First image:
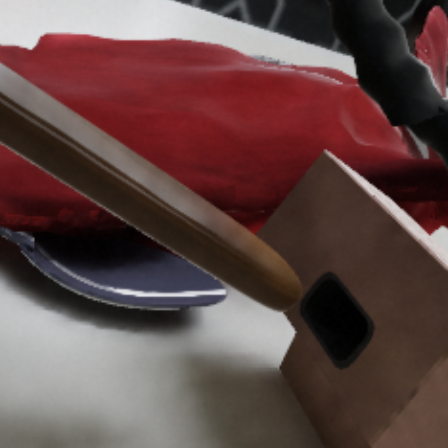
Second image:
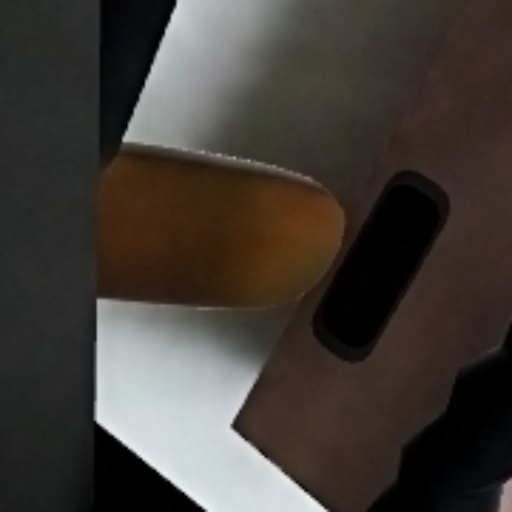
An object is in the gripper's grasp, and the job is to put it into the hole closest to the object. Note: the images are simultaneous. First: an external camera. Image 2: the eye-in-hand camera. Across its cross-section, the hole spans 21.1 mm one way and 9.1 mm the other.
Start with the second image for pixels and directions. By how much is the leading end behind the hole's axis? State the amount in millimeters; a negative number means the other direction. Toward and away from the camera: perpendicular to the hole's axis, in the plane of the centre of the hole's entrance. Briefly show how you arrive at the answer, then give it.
The second image: leading end at (323, 250), hole at (379, 266)
The first image: leading end at (292, 291), hole at (335, 317)
Let g be the gap along the axis, d the offset away from the second image's camera, and s the offset downward in the second image
s ≈ 0.0 mm
In the second image it looks 6.9 mm out along the axis: 0.6 g + 0.8 d = 6.9
In the first image it looks 8.9 mm out along the axis: 0.81 g - 0.03 d - 0.59 s = 8.9
Solving: g = 11.0 mm, d = 0.4 mm
=> +0.4
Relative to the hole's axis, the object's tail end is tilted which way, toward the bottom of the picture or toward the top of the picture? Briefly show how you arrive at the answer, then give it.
Leading end at (323, 250)
30 mm back along its center line: (154, 224)
If it were straight, that would be at (157, 201)
The difference has a component of 22.1 px toward the bottom of the picture
At about 9.17 px/mm, that's 22.1 / 9.17 = 2.4 mm
Its tail end leans asin(2.4 / 30) = 5° that way, so its leading end points toward the top of the picture
=> Down
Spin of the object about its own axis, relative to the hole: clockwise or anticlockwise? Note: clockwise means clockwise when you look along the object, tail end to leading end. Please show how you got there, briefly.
Across its leading end, its midline runs from (303, 284) to (343, 216)
Matched to the hole, that would run from (305, 286) to (341, 214)
So it's rolled about 5° clockwise
=> Clockwise
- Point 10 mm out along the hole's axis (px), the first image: (297, 293)
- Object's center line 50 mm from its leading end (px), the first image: (73, 145)
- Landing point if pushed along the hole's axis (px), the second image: (377, 266)
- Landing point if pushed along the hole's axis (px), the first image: (334, 319)
